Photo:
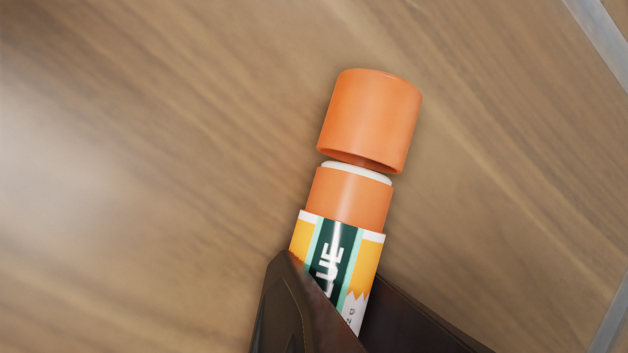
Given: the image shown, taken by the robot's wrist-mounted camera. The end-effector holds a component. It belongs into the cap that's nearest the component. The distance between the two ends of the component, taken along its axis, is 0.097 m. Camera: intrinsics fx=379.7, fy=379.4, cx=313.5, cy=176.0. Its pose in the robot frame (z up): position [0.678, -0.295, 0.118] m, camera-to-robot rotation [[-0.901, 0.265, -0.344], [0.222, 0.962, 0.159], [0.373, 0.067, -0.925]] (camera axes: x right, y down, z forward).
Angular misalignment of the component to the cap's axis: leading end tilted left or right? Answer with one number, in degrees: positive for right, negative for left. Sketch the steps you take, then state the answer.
Leading end at [357, 170]
30 mm back along its center line: [330, 263]
If it were straight, that would be at [329, 262]
The difference has a component of 1.3 px right
At about 3.25 px/mm, that's 1.3 / 3.25 = 0.4 mm
Its back end leans asin(0.4 / 30) = 1° that way, so its leading end points left
So: -1
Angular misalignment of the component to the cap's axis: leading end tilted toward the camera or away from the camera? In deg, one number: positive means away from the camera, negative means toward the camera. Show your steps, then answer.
If it were straight, the component would be seen about 85° from end-on
It's seen about 83° from end-on
Its back end leans 85 - 83 = 2° toward the camera, so its leading end points away from the camera
So: 2
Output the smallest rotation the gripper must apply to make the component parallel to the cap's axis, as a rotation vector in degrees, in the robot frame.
[-2, 1, 0]
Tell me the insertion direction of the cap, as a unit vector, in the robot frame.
[-0.53, -0.85, 0.00]
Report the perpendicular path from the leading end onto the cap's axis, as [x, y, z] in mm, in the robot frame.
[1.2, -0.8, 1.4]
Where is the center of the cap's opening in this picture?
[357, 161]
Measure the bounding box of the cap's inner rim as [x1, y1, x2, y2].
[319, 148, 397, 173]
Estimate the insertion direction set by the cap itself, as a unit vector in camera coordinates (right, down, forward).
[0.29, -0.96, 0.05]
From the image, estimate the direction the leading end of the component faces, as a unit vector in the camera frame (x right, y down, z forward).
[0.28, -0.96, 0.08]
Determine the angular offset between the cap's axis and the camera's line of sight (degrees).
83
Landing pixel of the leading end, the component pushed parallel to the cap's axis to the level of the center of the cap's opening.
[359, 162]
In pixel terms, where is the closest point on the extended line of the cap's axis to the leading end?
[355, 169]
